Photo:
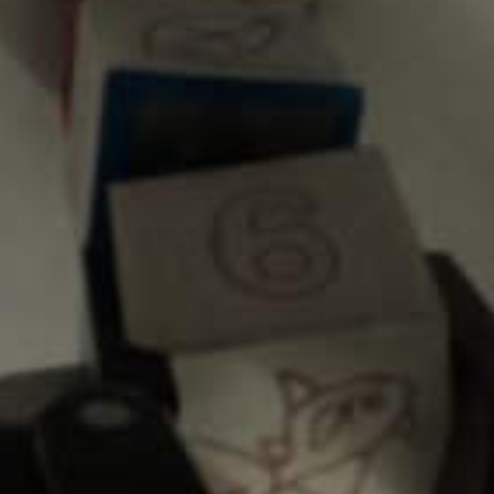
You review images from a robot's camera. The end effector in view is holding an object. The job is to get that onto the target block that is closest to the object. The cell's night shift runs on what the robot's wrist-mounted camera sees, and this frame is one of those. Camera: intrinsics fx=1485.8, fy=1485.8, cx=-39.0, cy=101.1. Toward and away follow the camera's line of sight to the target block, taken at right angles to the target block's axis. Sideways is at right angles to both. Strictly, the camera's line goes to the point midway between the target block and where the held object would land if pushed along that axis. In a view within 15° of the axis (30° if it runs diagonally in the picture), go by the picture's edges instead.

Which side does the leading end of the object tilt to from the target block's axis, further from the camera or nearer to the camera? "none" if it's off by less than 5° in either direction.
nearer

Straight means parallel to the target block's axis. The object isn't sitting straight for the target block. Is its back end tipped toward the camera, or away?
Away

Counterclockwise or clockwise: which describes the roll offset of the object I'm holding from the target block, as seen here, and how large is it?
Counterclockwise, 15°.

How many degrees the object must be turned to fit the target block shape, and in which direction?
15° clockwise

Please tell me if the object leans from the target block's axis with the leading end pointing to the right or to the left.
right

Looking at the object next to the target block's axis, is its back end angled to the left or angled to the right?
left

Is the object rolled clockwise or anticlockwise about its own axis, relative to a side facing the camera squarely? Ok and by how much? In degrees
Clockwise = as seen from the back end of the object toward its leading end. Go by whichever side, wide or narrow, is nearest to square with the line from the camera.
clockwise, 6°

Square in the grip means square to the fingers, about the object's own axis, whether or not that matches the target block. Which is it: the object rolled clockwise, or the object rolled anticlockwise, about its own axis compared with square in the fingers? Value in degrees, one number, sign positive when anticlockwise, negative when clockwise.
12

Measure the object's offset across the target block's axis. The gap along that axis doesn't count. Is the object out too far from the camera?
Yes

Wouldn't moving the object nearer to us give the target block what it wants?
Yes
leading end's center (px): [252, 265]
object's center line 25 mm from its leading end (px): [290, 417]
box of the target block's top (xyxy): [79, 68, 370, 311]
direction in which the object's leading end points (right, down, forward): [0.01, -0.52, 0.85]
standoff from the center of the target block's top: 3.9 mm
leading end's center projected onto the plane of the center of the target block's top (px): [246, 249]
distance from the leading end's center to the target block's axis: 8.0 mm
